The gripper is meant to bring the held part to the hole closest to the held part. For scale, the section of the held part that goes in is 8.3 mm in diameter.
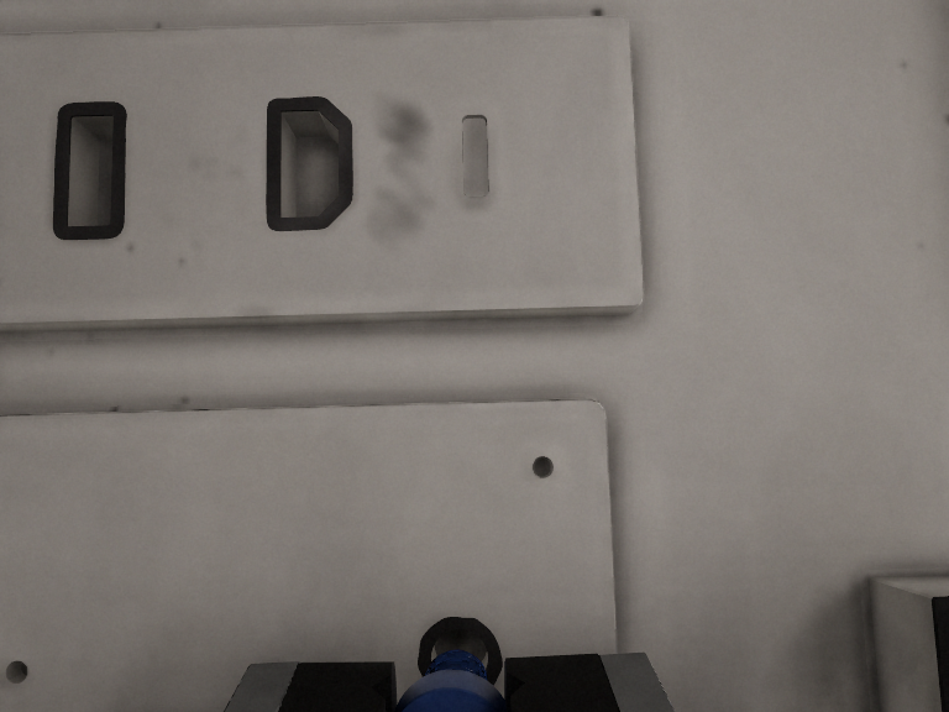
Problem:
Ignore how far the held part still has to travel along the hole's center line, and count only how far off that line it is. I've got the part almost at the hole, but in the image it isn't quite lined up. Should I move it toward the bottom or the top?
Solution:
bottom
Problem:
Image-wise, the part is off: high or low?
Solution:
High
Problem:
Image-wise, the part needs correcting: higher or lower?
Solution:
Lower
